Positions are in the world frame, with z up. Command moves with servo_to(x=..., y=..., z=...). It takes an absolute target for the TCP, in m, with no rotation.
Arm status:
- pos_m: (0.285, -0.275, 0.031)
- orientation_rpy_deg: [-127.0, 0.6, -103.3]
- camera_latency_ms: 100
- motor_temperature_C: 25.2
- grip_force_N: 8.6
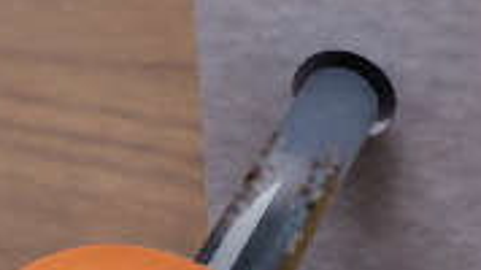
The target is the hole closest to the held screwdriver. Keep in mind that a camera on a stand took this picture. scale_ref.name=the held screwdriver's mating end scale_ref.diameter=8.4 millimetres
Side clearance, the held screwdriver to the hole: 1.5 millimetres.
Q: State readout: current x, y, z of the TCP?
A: (0.285, -0.275, 0.031)
